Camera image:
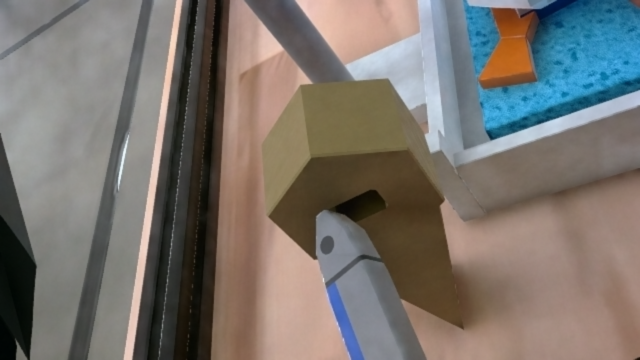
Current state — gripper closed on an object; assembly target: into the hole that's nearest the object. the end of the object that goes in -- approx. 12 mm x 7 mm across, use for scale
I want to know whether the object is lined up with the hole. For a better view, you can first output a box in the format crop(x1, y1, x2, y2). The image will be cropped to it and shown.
crop(190, 60, 490, 360)
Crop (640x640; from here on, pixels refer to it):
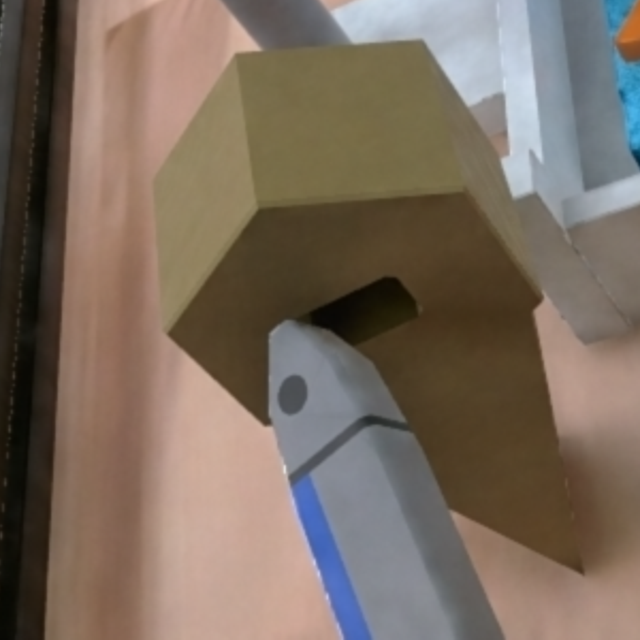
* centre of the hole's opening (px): (355, 318)
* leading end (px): (297, 330)
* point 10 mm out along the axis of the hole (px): (370, 393)
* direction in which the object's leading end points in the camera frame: [-0.31, -0.76, 0.57]
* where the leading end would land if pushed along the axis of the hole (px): (294, 308)
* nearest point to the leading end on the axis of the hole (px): (360, 339)
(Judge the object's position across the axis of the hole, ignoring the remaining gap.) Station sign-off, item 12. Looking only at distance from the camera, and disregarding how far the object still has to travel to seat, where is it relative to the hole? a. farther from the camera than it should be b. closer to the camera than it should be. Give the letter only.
b
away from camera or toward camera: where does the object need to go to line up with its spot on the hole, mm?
away from camera, 3.1 mm
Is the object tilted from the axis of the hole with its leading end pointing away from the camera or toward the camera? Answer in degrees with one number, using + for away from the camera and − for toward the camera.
-8
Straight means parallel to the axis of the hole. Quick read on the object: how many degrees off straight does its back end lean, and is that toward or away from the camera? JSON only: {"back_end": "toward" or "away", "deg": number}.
{"back_end": "away", "deg": 8}
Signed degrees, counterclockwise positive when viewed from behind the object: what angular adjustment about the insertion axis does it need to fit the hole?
-18
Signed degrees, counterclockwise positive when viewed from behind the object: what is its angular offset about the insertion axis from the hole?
+18
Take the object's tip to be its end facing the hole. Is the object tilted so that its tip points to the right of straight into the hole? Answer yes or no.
no
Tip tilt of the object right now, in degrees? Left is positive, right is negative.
+11°
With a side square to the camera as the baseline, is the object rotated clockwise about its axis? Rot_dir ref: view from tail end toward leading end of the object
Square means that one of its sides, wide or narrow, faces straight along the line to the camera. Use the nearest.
no
